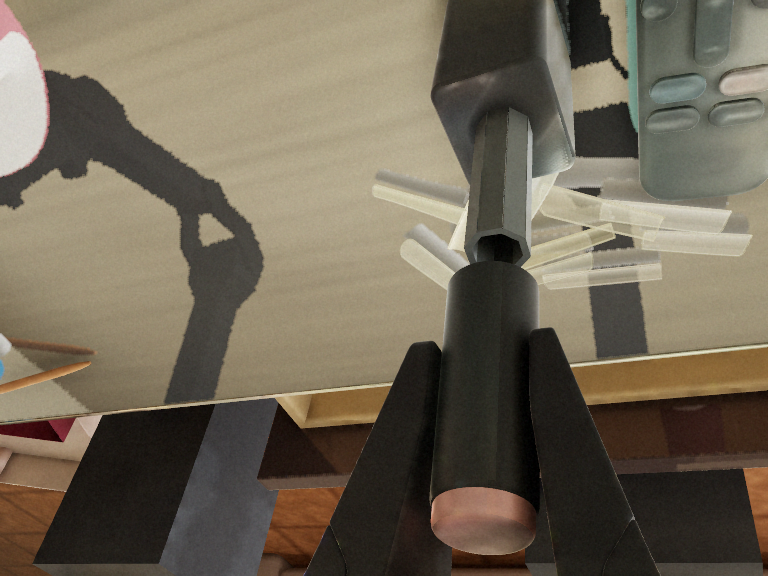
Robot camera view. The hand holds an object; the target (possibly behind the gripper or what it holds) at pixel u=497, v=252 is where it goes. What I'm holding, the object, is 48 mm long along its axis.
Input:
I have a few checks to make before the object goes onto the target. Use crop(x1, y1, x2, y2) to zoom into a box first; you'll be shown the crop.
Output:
crop(330, 170, 680, 520)
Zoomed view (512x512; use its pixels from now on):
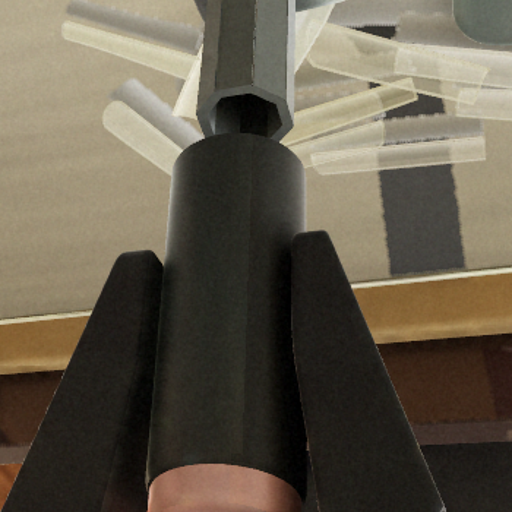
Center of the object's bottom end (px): [238, 178]
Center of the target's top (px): [244, 120]
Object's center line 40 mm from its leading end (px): [225, 468]
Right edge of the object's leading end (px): [305, 181]
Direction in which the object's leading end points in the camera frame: [0.13, -0.75, 0.65]
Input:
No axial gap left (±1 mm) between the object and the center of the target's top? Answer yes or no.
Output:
No
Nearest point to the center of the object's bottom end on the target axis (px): [241, 167]
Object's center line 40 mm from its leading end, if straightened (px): [221, 466]
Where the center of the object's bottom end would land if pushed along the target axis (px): [240, 131]
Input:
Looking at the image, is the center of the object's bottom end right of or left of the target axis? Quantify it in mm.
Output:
Left, 0.4 mm
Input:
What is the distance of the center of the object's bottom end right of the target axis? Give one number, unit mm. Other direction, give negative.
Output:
-0.4
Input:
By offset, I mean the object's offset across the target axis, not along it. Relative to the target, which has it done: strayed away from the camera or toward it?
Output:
away
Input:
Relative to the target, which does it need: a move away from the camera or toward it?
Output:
toward
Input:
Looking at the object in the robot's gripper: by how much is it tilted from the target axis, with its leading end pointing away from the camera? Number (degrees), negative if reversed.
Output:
-1
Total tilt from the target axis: 1°
